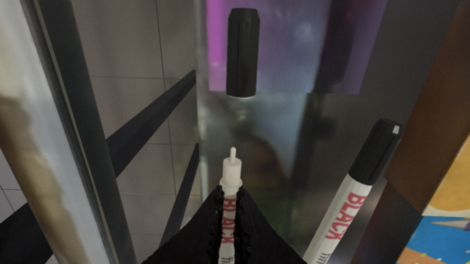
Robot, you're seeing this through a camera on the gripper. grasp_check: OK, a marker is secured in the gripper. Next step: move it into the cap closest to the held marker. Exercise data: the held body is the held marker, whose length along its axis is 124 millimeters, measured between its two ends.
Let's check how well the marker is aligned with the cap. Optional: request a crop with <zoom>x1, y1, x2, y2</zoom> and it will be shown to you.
<zoom>160, 30, 330, 200</zoom>
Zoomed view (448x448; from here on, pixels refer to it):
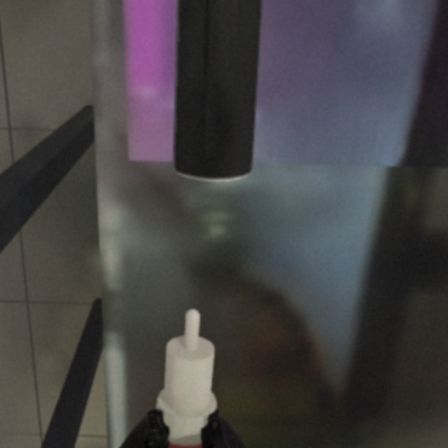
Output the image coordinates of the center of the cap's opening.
(212, 170)
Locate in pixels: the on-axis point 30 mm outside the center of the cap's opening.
(204, 361)
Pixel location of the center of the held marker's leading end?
(193, 309)
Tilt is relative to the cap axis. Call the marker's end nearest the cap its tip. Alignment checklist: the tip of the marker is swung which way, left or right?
right
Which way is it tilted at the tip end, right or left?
right
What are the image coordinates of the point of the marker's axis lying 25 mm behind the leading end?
(184, 442)
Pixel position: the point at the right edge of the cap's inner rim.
(246, 172)
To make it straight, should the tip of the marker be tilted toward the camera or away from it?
The tip should be tilted 2° toward the camera.
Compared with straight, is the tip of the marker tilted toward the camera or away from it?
The tip is tilted 2° away from the camera.
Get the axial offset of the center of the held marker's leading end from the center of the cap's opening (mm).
22 mm
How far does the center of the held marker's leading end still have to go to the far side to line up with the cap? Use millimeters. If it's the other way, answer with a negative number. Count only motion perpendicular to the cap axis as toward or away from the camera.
-2
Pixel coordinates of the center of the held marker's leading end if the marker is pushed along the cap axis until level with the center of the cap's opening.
(197, 166)
